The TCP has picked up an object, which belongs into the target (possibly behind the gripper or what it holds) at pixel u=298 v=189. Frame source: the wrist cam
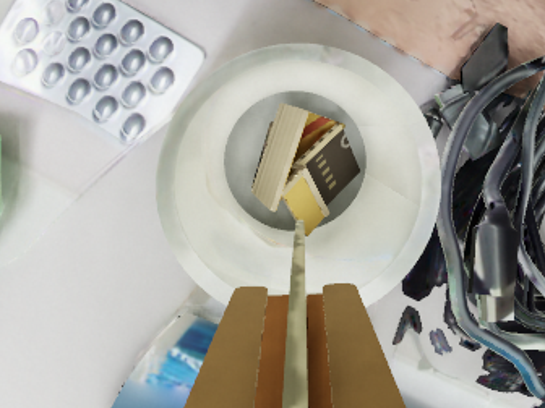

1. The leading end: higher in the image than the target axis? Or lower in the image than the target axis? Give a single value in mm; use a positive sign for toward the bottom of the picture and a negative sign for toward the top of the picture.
9
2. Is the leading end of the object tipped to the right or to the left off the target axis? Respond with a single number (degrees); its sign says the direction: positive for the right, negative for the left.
2
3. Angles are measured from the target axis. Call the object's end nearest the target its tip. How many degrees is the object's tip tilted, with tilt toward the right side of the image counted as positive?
2°
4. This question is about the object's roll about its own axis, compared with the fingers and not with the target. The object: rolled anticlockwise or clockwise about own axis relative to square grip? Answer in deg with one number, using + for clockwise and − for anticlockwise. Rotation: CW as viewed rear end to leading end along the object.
2
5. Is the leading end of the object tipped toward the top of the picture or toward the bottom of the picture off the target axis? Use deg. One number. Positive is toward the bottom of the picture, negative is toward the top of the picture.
1
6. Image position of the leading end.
[300, 221]
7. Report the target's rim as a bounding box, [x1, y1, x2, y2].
[160, 48, 435, 319]
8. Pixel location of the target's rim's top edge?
[298, 47]
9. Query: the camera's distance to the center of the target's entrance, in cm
14.0 cm
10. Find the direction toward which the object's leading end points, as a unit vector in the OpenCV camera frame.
[-0.04, -0.28, 0.96]
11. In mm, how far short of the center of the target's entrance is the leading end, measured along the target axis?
Unclear from nearly end-on: about 0 to 11 mm. A look from the side would help.
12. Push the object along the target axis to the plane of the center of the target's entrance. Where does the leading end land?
[300, 219]
